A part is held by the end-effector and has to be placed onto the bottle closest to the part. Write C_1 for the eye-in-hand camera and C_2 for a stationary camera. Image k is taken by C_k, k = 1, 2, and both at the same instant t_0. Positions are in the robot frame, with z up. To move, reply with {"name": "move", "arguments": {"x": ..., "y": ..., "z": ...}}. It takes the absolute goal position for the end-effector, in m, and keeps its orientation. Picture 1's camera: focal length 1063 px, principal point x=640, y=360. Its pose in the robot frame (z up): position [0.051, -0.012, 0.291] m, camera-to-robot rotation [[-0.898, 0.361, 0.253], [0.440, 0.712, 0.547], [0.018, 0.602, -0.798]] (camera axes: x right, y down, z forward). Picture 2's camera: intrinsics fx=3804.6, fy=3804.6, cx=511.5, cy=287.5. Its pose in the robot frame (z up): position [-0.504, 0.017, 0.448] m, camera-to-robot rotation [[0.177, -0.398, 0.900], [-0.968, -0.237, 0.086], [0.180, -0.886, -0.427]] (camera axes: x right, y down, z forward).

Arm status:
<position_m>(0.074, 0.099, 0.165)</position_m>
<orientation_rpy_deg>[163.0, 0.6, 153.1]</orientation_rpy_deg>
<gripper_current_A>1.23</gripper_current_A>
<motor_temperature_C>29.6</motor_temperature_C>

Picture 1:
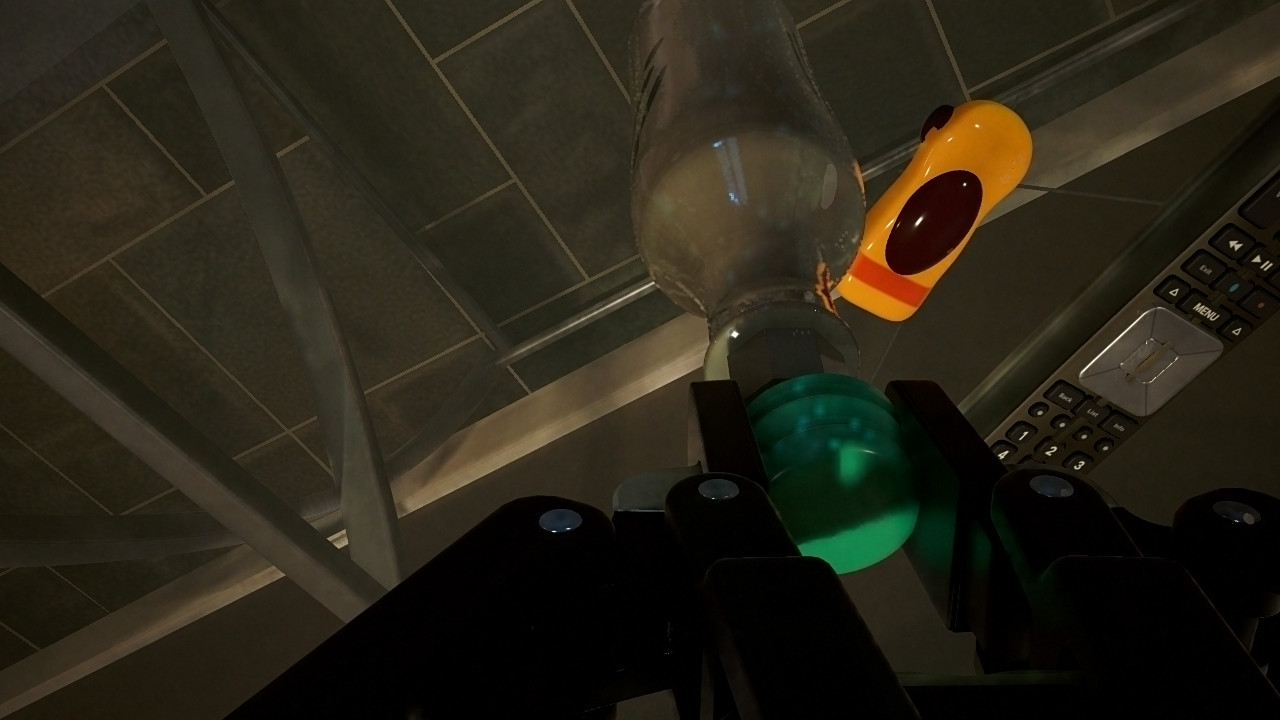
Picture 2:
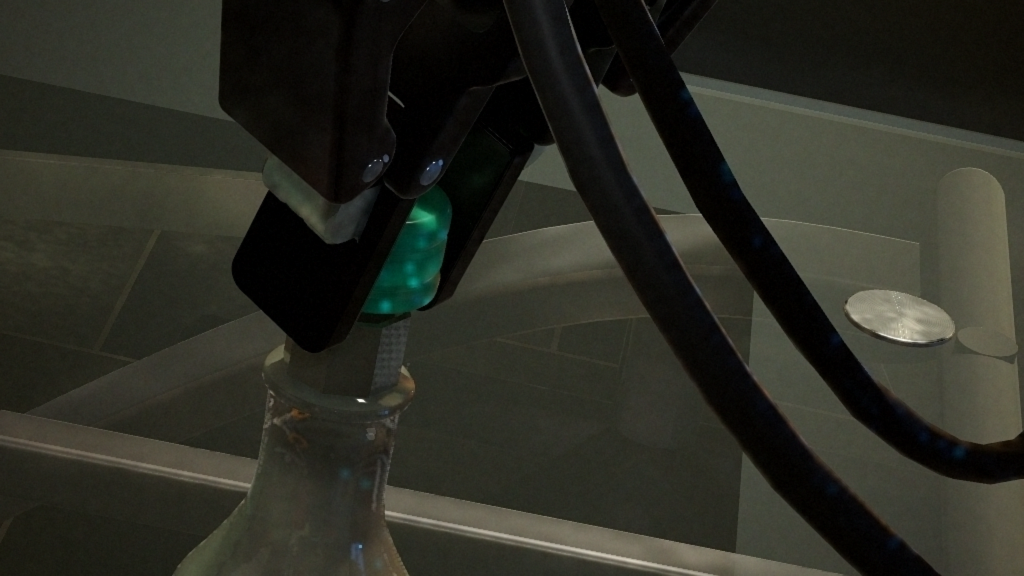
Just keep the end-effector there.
{"name": "move", "arguments": {"x": 0.074, "y": 0.099, "z": 0.165}}
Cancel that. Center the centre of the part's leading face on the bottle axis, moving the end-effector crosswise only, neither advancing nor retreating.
{"name": "move", "arguments": {"x": 0.077, "y": 0.100, "z": 0.165}}
